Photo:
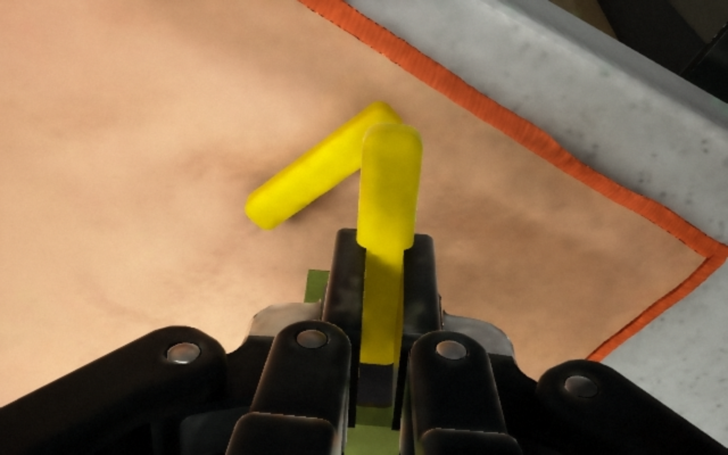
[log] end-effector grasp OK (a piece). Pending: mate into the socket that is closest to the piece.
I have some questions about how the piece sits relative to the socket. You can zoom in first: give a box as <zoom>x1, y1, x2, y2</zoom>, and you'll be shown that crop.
<zoom>220, 175, 500, 455</zoom>
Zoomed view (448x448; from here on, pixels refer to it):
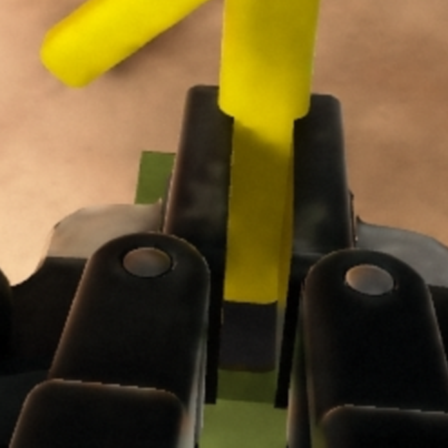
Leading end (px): (247, 290)
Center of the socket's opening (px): (243, 329)
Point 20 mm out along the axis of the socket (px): (248, 266)
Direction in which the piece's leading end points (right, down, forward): [-0.06, 0.86, 0.51]
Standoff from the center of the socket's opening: 13 mm
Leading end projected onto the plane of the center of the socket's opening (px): (244, 328)
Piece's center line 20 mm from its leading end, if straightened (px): (254, 219)
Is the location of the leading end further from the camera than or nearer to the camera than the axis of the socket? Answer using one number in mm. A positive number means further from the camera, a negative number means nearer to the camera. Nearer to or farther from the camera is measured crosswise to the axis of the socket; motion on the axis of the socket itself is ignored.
0
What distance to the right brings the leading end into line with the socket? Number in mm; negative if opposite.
0
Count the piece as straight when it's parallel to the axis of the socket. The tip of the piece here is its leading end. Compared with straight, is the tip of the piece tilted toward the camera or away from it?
The tip is tilted 23° toward the camera.
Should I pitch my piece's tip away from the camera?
Yes.
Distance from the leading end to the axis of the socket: 0 mm
